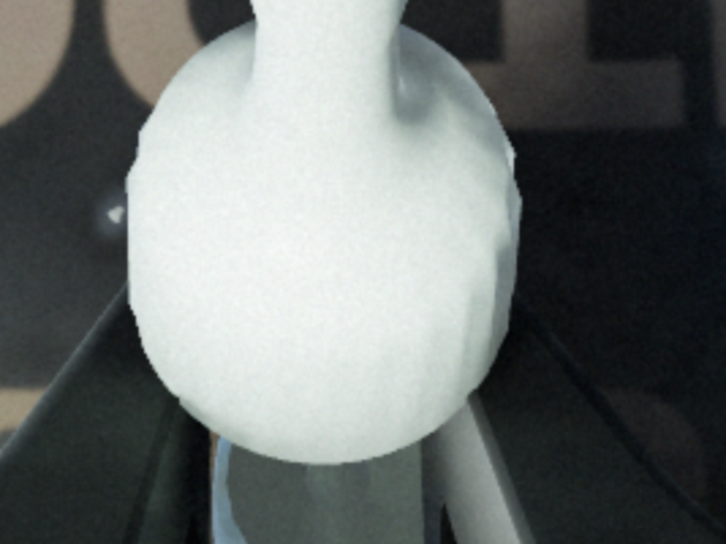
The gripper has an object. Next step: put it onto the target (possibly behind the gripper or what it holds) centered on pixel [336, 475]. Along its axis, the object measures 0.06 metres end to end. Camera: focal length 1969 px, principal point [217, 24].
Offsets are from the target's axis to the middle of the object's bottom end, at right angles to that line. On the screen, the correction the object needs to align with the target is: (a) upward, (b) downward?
(b) downward
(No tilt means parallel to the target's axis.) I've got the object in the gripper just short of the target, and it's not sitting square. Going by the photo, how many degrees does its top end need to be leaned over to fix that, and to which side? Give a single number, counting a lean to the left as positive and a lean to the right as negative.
4.1°
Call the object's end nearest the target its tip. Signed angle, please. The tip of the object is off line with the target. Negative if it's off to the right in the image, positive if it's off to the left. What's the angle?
4.1°
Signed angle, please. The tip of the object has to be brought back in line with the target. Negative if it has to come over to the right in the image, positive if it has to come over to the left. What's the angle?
-4.1°
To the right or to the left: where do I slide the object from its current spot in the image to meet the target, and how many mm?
To the left, 0.7 mm
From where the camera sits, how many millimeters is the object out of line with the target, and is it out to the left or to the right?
0.7 mm, to the right
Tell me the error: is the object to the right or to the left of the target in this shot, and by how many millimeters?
To the right, 0.7 millimeters
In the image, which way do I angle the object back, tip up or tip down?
Tip up
